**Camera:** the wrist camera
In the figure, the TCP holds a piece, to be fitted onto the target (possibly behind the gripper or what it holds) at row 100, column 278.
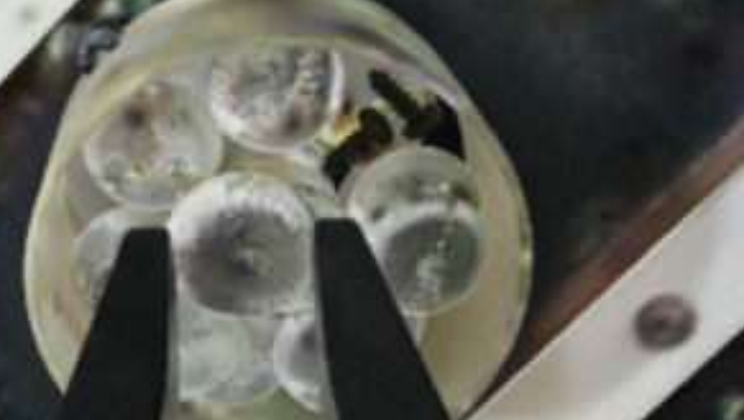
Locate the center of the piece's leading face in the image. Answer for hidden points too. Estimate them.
(242, 241)
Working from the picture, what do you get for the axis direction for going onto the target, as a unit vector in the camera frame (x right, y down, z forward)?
[-0.05, -0.29, 0.95]
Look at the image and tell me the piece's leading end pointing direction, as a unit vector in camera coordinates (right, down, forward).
[-0.04, -0.28, 0.96]
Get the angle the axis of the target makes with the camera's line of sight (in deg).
24°
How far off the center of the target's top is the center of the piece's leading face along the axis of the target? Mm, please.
18.3 mm
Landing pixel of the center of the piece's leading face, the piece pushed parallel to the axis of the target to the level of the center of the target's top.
(235, 158)
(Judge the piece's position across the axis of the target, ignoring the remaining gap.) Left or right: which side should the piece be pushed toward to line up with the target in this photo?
right
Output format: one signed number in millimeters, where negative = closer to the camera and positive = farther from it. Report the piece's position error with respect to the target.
6.3
